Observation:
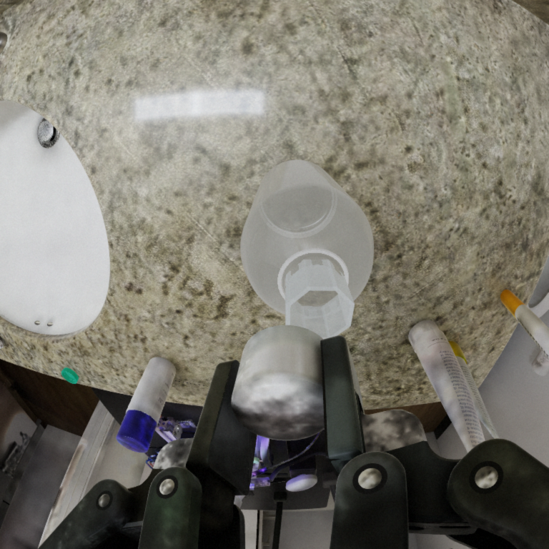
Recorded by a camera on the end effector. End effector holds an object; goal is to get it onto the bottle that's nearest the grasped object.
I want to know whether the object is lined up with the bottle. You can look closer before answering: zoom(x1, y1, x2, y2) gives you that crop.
zoom(200, 280, 420, 500)
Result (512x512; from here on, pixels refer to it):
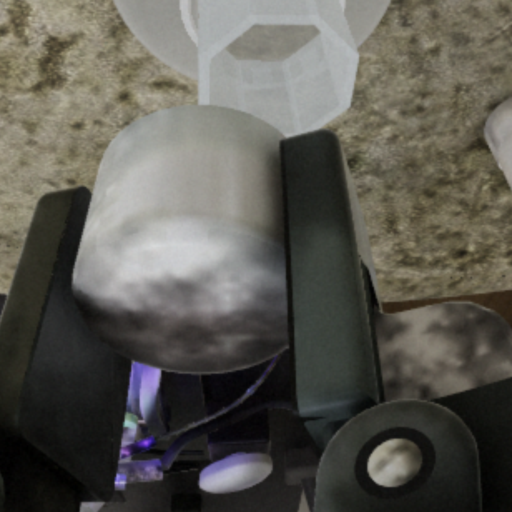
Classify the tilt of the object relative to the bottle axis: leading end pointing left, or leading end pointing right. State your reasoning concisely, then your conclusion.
Leading end at (201, 188)
20 mm back along its center line: (194, 304)
If it were straight, that would be at (204, 311)
The difference has a component of 8.5 px left
At about 8.68 px/mm, that's 8.5 / 8.68 = 1.0 mm
Its rear end leans asin(1.0 / 20) = 3° that way, so its leading end points right
=> Right
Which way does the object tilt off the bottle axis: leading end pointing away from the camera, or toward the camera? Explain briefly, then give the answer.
Leading end at (201, 188)
20 mm back along its center line: (194, 304)
If it were straight, that would be at (204, 311)
The difference has a component of 7.2 px toward the camera
At about 4.61 px/mm, that's 7.2 / 4.61 = 1.6 mm
Its rear end leans asin(1.6 / 20) = 5° that way, so its leading end points away from the camera
=> Away
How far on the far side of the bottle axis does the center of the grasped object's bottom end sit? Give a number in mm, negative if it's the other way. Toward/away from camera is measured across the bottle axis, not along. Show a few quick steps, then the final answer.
Leading end at (201, 188), bottle at (278, 83)
Gap along the axis ≈ 8.6 mm
Pushed straight on, it lands at (200, 146)
Its miss has a component of 54.3 px away from the camera
Scale that way ≈ 5.32 px/mm
Offset = 54.3 / 5.32 = 10.2 mm
=> 10.2
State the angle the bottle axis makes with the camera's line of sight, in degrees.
39 deg
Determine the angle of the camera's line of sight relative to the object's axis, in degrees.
43 deg
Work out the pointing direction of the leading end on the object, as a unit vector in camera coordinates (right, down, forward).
[0.07, -0.43, 0.90]
